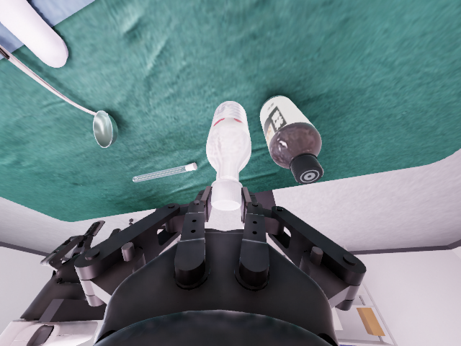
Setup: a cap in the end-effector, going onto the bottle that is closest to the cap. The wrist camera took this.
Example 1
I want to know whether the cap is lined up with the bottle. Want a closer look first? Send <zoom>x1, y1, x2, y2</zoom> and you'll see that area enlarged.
<zoom>170, 130, 270, 230</zoom>
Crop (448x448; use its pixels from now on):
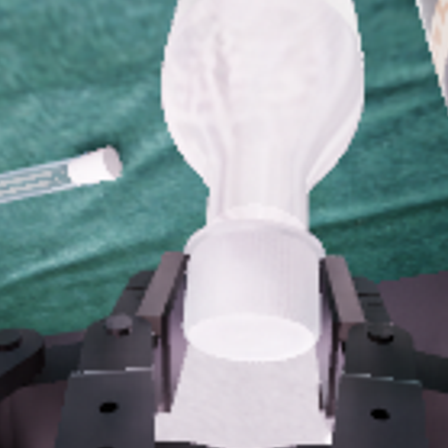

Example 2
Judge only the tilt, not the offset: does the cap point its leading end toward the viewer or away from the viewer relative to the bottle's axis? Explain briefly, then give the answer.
Leading end at (254, 255)
20 mm back along its center line: (251, 331)
If it were straight, that would be at (251, 324)
The difference has a component of 8.5 px away from the viewer
At about 2.41 px/mm, that's 8.5 / 2.41 = 3.5 mm
Its back end leans asin(3.5 / 20) = 10° that way, so its leading end points toward the viewer
Final answer: toward
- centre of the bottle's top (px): (256, 240)
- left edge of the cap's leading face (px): (185, 252)
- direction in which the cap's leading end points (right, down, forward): [0.02, -0.82, 0.57]
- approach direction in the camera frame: [0.02, -0.71, 0.71]
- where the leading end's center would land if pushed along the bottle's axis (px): (255, 239)
